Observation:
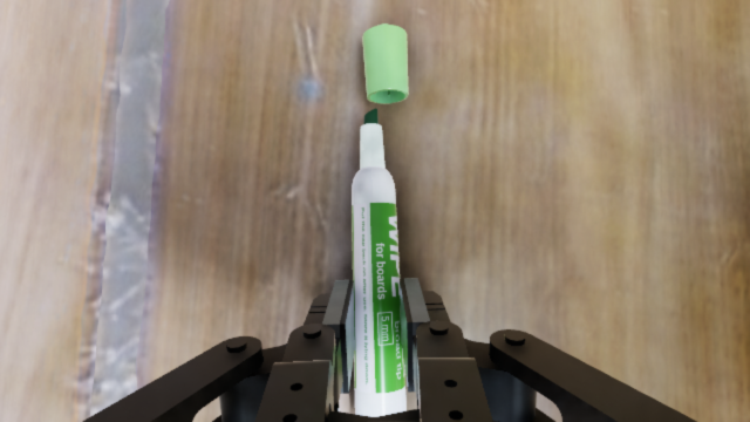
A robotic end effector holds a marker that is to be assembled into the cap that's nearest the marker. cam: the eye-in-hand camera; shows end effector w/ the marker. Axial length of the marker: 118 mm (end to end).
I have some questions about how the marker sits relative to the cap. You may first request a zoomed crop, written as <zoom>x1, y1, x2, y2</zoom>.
<zoom>300, 70, 430, 200</zoom>
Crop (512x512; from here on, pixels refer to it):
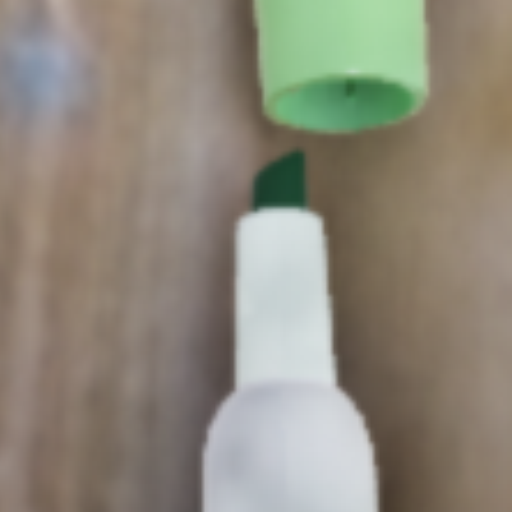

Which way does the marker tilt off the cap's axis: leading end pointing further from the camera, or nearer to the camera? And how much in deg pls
0°

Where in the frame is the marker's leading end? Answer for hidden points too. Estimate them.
x=287, y=150

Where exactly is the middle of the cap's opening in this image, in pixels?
x=345, y=104

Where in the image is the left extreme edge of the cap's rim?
x=274, y=109

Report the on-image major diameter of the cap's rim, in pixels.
140 px

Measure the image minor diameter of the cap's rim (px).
50 px

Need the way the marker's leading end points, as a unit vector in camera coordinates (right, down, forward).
[-0.03, -0.99, 0.10]

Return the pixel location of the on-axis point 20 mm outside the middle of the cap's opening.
x=356, y=310

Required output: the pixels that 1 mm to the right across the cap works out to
10.5

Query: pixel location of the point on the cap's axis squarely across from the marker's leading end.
x=347, y=150

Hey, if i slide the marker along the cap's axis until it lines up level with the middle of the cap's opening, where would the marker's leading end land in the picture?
x=284, y=105
